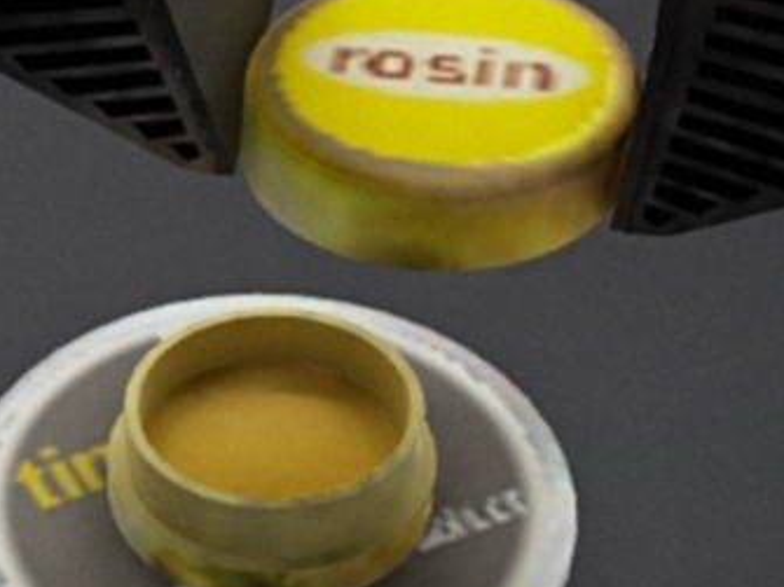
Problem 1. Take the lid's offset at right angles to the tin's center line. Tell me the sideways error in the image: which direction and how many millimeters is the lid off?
Right, 11.3 mm
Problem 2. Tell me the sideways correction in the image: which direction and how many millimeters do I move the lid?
Left, 11.3 mm
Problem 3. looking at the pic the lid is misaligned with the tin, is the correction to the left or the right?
to the left
